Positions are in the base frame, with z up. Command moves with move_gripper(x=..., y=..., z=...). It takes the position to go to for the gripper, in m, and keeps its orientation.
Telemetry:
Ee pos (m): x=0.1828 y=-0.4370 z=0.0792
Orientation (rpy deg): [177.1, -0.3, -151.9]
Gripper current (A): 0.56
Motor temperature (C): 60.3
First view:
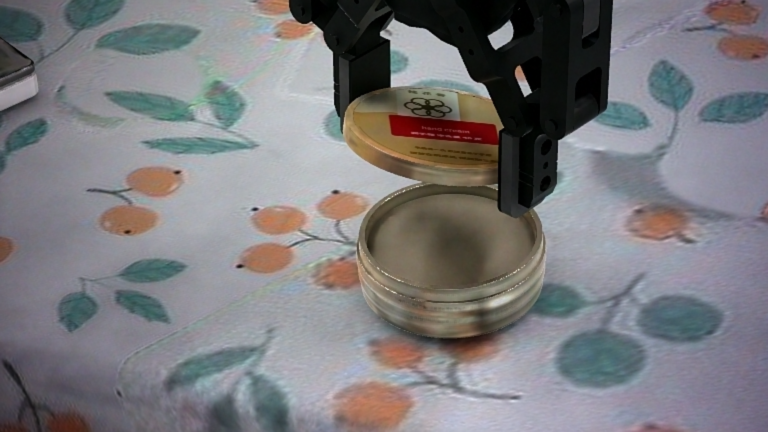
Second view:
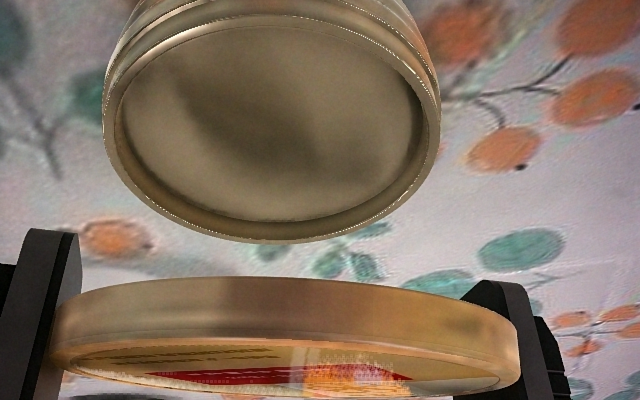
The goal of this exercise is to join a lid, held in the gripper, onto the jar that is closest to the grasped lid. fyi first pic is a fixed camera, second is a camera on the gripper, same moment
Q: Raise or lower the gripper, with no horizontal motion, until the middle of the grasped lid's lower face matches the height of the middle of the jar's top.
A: move_gripper(x=0.1828, y=-0.4370, z=0.0373)
